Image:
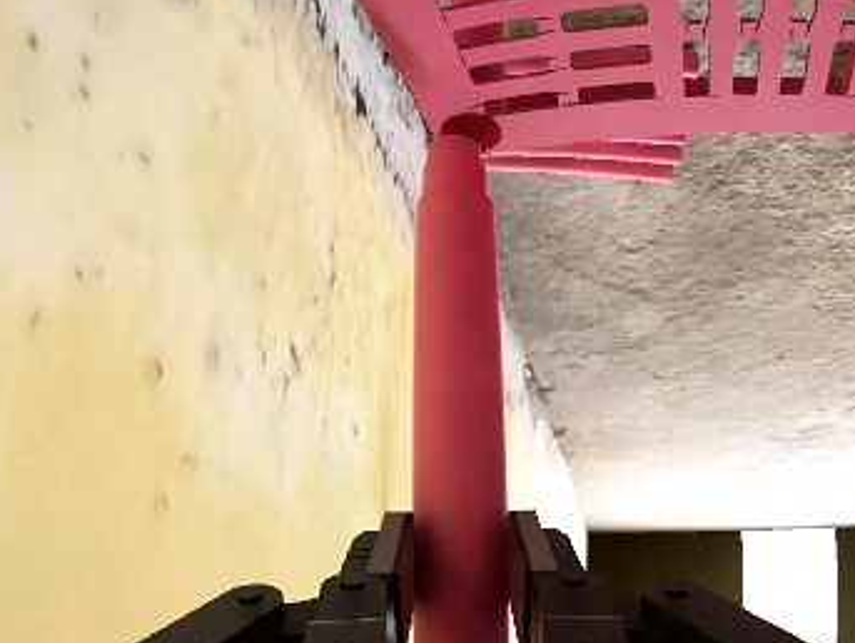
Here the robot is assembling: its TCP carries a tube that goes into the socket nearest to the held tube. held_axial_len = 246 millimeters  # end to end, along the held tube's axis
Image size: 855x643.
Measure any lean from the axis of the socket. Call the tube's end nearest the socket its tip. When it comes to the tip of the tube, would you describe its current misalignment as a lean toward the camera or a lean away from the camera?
Away

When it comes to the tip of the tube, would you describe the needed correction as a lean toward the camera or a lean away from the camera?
Toward

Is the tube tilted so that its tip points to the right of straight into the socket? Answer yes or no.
no

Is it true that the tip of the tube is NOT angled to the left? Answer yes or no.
no

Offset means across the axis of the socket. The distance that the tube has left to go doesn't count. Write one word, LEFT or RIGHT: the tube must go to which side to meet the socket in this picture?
RIGHT
